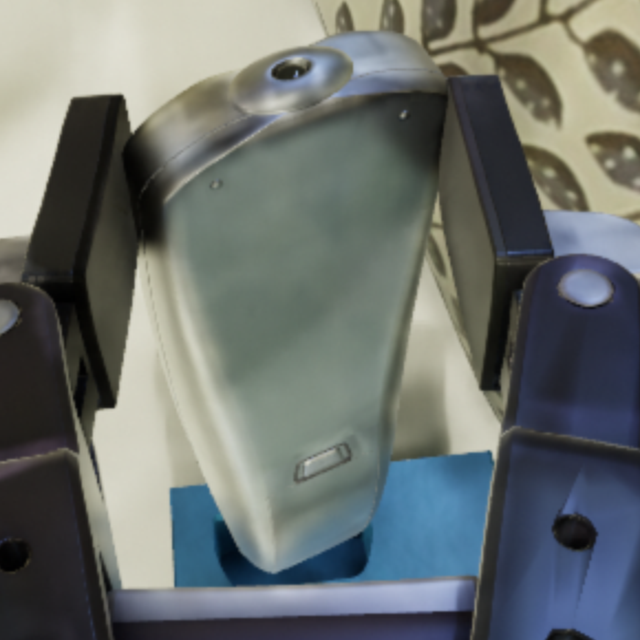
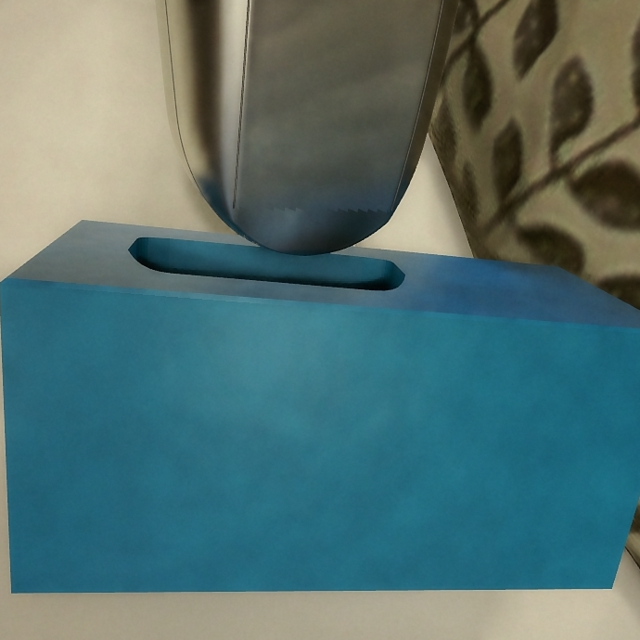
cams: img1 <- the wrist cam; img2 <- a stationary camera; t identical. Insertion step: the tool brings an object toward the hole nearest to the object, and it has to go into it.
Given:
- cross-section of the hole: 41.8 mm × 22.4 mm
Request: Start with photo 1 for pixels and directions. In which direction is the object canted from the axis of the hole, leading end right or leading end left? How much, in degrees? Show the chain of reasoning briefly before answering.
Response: Leading end at [306, 538]
50 mm back along its center line: [304, 461]
If it were straight, that would be at [304, 441]
The difference has a component of 0.9 px left
At about 4.56 px/mm, that's 0.9 / 4.56 = 0.2 mm
Its rear end leans asin(0.2 / 50) = 0° that way
Final answer: 0°

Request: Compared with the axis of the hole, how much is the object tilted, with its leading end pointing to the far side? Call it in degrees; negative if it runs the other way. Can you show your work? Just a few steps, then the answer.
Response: If it were straight, the object would be seen about 24° from end-on
It's seen about 19° from end-on
Its rear end leans 24 - 19 = 5° to the near side, so its leading end points to the far side
Final answer: +5

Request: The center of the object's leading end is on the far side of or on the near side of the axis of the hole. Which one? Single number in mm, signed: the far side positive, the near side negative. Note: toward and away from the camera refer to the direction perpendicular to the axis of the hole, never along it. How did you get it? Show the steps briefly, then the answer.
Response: Photo 1: leading end at [306, 538], hole at [294, 542]
Photo 2: leading end at [295, 246], hole at [272, 263]
Let g be the gap along the axis, d the offset away from photo 1's camera, and s the offset to the right in photo 1
s ≈ 3.1 mm
In photo 1 it looks 0.7 mm out along the axis: 0.41 g + 0.91 d - 0.01 s = 0.7
In photo 2 it looks 2.8 mm out along the axis: 0.97 g + 0.22 d - 0.01 s = 2.8
Solving: g = 3.0 mm, d = -0.6 mm
Final answer: -0.6

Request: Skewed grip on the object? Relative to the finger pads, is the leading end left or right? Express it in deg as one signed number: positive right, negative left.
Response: -1

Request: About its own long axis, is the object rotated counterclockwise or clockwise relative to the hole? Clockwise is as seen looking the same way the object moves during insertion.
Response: counterclockwise

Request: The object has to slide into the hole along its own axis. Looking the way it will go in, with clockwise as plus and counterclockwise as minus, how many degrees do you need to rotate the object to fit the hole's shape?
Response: +17°
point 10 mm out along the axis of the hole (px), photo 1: [293, 525]
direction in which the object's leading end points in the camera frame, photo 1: [0.04, 0.59, 0.81]
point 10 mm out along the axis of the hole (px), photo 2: [278, 196]
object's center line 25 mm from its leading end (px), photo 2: [312, 68]
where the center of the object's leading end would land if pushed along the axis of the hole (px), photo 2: [293, 266]
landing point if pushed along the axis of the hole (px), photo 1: [306, 543]
